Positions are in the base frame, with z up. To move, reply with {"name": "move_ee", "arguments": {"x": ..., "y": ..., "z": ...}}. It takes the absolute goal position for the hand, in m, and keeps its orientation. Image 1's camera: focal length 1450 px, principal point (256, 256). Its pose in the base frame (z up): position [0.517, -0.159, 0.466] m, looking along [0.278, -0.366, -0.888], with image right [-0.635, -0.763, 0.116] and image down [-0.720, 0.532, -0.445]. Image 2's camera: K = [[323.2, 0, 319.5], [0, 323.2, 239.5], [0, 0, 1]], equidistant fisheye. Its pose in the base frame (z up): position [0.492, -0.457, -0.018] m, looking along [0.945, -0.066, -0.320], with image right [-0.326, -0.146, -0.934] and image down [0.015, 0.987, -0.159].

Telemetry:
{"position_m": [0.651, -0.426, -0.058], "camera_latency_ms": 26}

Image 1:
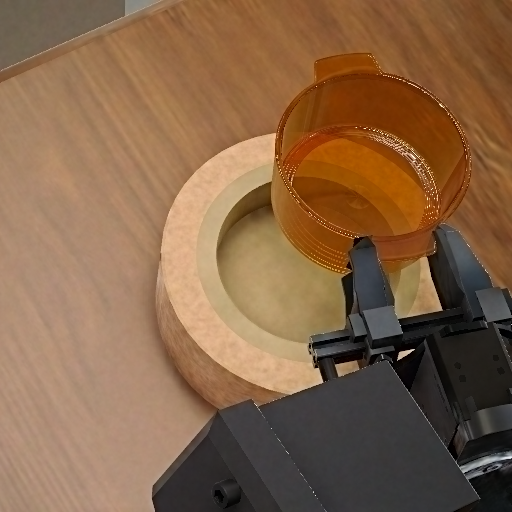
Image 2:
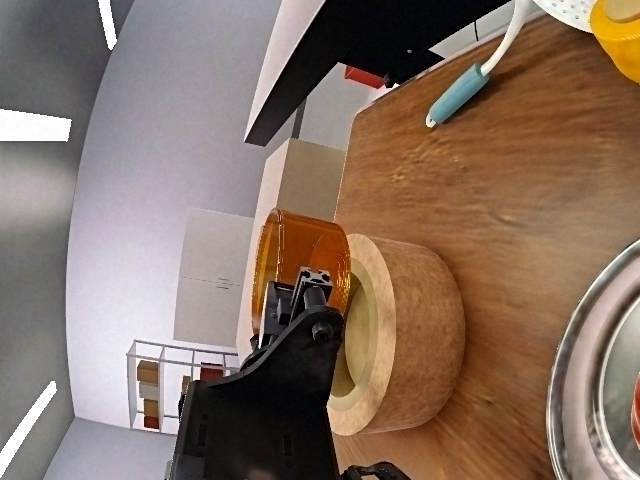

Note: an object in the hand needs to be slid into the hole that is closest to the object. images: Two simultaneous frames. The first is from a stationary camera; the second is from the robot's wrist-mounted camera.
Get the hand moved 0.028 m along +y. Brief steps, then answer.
Now at [0.651, -0.426, -0.058]
Move by [0.000, 0.028, 0.000]
x: 0.651 + 0.000 = 0.651
y: -0.426 + 0.028 = -0.398
z: -0.058 + 0.000 = -0.058
Final answer: {"name": "move_ee", "arguments": {"x": 0.651, "y": -0.398, "z": -0.058}}
